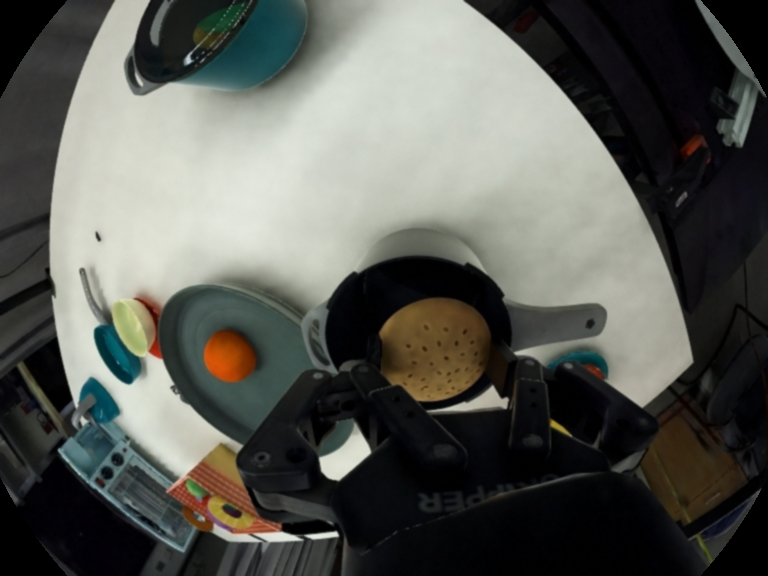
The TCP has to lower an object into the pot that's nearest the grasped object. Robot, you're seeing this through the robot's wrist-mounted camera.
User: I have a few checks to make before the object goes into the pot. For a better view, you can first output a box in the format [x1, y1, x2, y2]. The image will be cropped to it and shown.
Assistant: [230, 160, 570, 500]
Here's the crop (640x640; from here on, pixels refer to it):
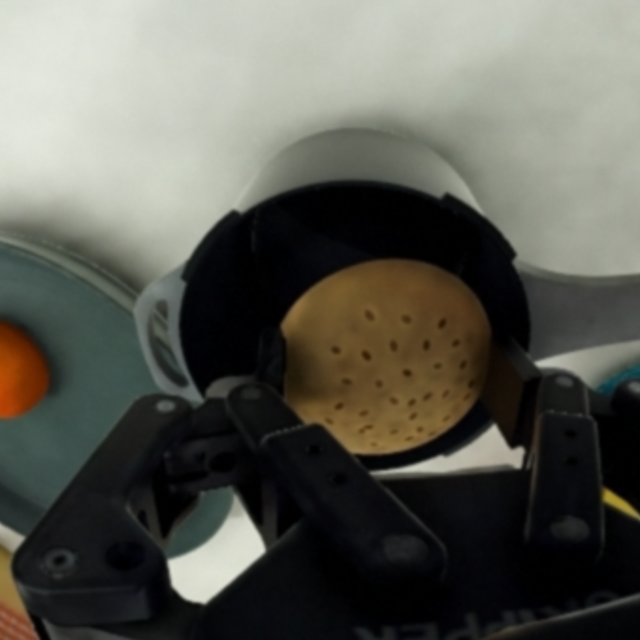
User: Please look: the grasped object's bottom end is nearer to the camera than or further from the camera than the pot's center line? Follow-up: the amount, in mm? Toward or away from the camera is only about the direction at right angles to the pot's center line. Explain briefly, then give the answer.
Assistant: Leading end at (382, 355), pot at (353, 352)
Gap along the axis ≈ 4.0 mm
Pushed straight in, it lands at (381, 347)
Its miss has a component of 4.5 px nearer to the camera
Scale that way ≈ 2.57 px/mm
Offset = 4.5 / 2.57 = 1.8 mm
Answer: 1.8 mm nearer
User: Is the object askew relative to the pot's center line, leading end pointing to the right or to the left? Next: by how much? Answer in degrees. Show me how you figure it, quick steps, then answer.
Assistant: Leading end at (382, 355)
20 mm back along its center line: (389, 397)
If it were straight, that would be at (382, 397)
The difference has a component of 7.0 px to the right
At about 3.58 px/mm, that's 7.0 / 3.58 = 2.0 mm
Its back end leans asin(2.0 / 20) = 6° that way, so its leading end points to the left
Answer: 6° left
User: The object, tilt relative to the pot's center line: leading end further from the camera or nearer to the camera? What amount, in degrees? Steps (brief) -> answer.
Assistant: Leading end at (382, 355)
20 mm back along its center line: (389, 397)
If it were straight, that would be at (382, 397)
The difference has a component of 0.6 px further from the camera
At about 2.7 px/mm, that's 0.6 / 2.7 = 0.2 mm
Its back end leans asin(0.2 / 20) = 1° that way, so its leading end points nearer to the camera
Answer: 1° nearer
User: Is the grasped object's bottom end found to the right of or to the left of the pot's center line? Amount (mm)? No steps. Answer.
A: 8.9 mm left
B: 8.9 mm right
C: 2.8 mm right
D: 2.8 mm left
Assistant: B
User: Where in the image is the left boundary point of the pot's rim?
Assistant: (185, 347)
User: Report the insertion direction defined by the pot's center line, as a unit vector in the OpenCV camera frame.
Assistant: [0.13, -0.41, 0.90]
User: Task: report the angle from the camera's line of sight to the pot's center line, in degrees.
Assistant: 36
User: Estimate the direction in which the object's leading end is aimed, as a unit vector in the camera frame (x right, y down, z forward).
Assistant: [0.03, -0.42, 0.91]
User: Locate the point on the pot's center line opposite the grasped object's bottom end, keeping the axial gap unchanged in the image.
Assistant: (353, 359)
